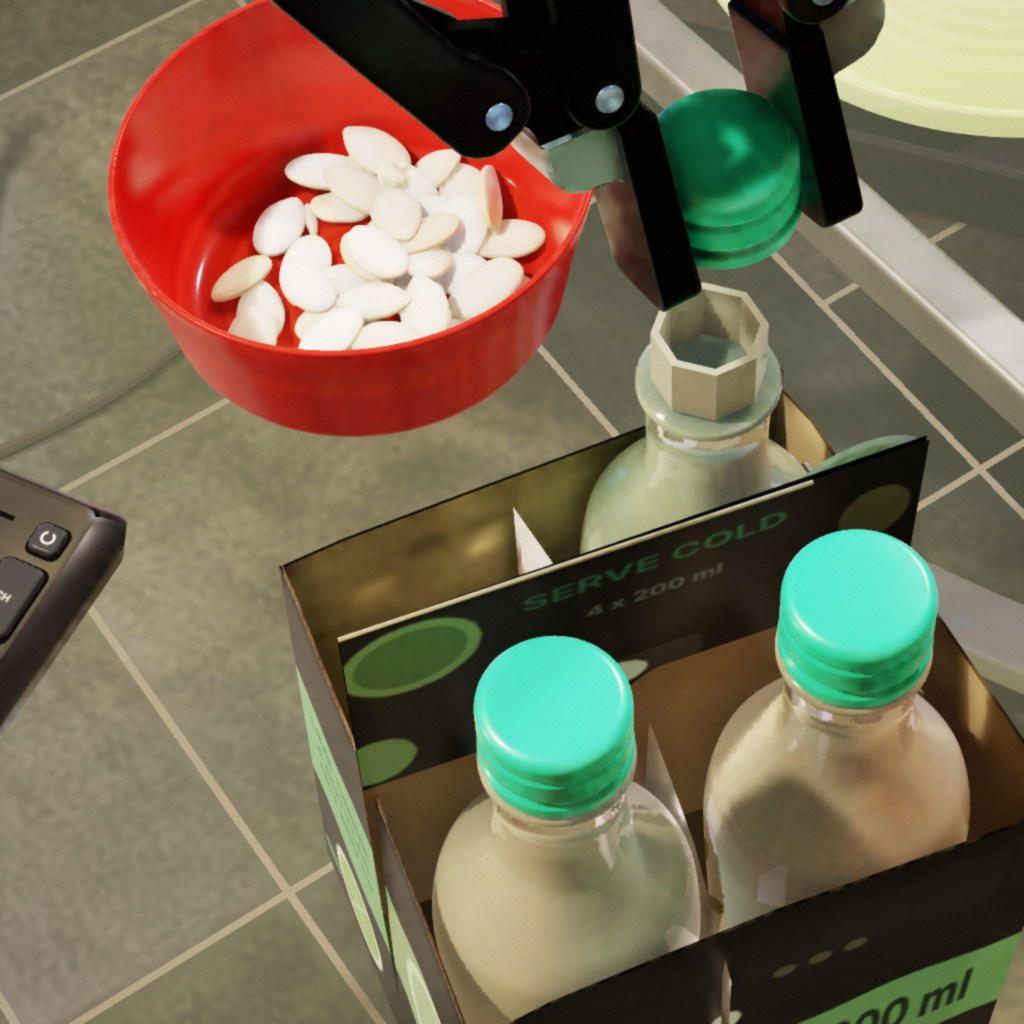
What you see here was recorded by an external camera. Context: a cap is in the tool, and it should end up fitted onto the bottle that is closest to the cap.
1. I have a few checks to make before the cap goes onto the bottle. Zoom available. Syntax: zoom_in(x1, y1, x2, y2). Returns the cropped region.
zoom_in(500, 60, 900, 460)
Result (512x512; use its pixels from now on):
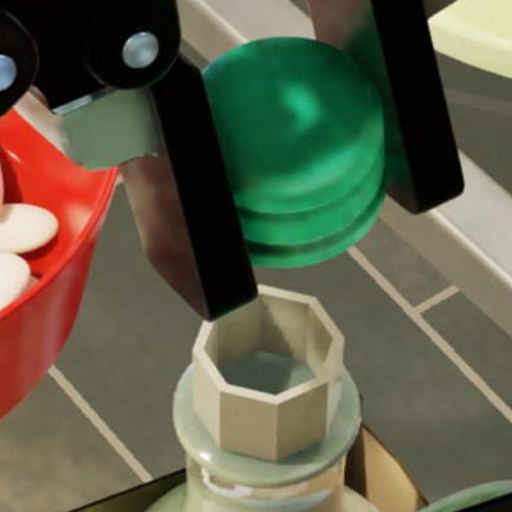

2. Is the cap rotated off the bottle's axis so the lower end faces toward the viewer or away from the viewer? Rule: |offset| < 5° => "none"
none

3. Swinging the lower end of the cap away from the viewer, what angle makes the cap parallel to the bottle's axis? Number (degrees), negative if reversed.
-3

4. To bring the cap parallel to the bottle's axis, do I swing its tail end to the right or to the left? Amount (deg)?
4° right

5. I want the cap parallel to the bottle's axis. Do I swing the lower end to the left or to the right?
Left

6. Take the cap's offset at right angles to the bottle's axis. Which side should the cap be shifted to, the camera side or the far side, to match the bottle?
The camera side, 1 mm.

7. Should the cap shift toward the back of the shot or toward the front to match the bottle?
Toward the front

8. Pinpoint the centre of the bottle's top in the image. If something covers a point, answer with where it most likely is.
[268, 343]

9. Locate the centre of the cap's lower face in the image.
[286, 189]

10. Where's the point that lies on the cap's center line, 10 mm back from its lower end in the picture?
[283, 141]

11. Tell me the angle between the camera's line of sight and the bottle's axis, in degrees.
38

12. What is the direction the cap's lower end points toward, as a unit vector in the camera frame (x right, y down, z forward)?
[0.11, 0.51, 0.85]

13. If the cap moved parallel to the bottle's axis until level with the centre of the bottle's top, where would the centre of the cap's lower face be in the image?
[282, 338]

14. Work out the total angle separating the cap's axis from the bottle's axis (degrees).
5
